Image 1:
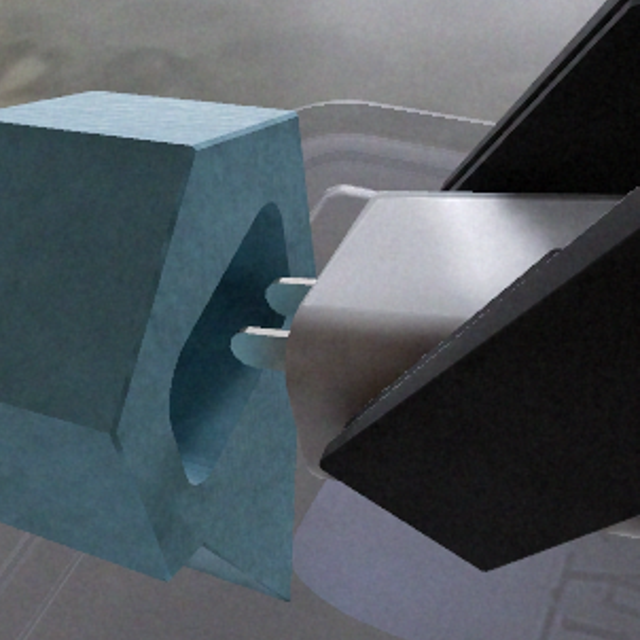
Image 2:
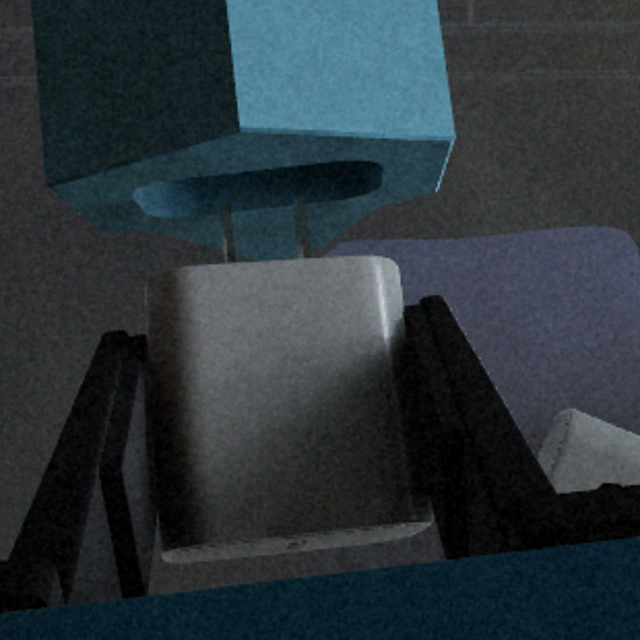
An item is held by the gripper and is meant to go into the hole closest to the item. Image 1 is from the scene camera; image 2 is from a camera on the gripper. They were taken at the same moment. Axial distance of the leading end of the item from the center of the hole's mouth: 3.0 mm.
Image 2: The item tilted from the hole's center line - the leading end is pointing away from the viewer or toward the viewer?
Away
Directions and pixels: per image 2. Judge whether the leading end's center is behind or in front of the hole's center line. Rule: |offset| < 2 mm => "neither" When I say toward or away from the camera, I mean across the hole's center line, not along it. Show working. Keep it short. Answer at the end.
Image 2: leading end at [261, 200], hole at [260, 190]
Image 1: leading end at [250, 319], hole at [236, 341]
Let g be the gap along the axis, d the offset away from image 2's camera, and s the offset to the right in image 2
s ≈ 0.0 mm
In image 2 it looks 1.6 mm out along the axis: 0.97 g + 0.23 d = 1.6
In image 1 it looks -3.7 mm across the axis (down is positive): 0.65 d - 0.76 s = -3.7
Solving: g = 3.0 mm, d = -5.7 mm
So: In front
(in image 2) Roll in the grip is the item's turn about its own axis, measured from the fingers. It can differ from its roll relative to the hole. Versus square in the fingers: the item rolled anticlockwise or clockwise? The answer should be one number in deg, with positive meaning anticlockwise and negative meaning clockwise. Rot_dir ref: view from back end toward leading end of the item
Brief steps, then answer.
Across its leading end, its midline runs from [221, 202] to [302, 198]
Square in the fingers, that would run from [221, 204] to [302, 195]
So it's rolled about 8° clockwise
So: -8
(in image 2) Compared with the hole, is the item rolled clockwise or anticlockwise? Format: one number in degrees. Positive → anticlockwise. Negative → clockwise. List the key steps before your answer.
Across its leading end, its midline runs from [221, 202] to [302, 198]
Matched to the hole, that would run from [221, 204] to [302, 195]
So it's rolled about 10° clockwise
So: -10
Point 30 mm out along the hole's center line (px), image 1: [431, 385]
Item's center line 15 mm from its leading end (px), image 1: [345, 328]
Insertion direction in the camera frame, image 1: [-0.86, -0.20, 0.47]
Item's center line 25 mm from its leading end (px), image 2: [275, 339]
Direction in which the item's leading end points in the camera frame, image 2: [-0.12, -0.94, 0.31]
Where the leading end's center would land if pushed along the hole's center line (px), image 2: [260, 183]
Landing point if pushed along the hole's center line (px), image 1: [232, 315]
